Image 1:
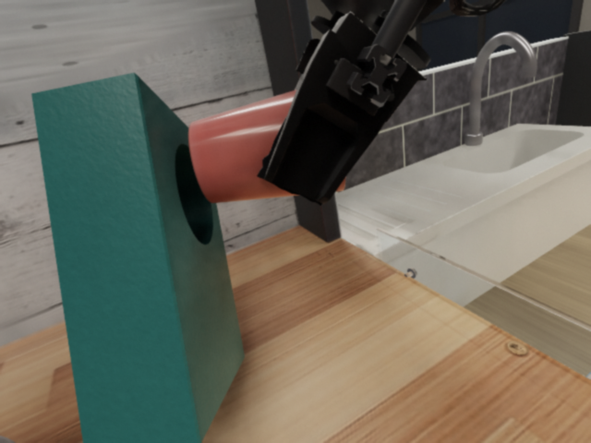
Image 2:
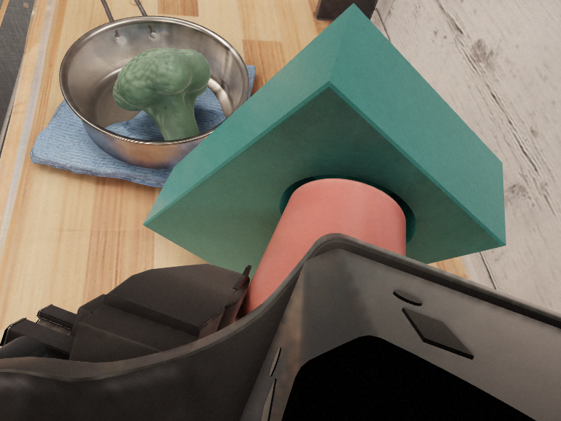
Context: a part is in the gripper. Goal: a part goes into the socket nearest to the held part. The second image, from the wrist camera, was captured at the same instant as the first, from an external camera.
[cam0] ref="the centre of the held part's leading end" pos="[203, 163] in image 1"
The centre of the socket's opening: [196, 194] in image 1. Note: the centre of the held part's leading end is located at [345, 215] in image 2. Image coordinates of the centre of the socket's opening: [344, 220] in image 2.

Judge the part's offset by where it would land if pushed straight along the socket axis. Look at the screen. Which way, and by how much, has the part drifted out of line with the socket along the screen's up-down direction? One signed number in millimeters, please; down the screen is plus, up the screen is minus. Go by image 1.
-12.0 mm

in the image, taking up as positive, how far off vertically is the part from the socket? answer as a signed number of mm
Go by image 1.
+12.0 mm

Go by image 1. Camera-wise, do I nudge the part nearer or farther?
farther
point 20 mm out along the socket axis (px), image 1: [242, 185]
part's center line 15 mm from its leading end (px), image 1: [239, 156]
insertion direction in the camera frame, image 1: [-0.98, 0.20, 0.01]
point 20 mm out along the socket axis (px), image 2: [332, 276]
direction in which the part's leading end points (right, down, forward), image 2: [0.27, -0.80, 0.54]
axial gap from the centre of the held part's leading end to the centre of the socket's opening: 7.4 mm
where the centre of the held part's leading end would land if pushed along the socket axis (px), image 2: [350, 195]
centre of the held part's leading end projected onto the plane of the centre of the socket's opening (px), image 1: [185, 167]
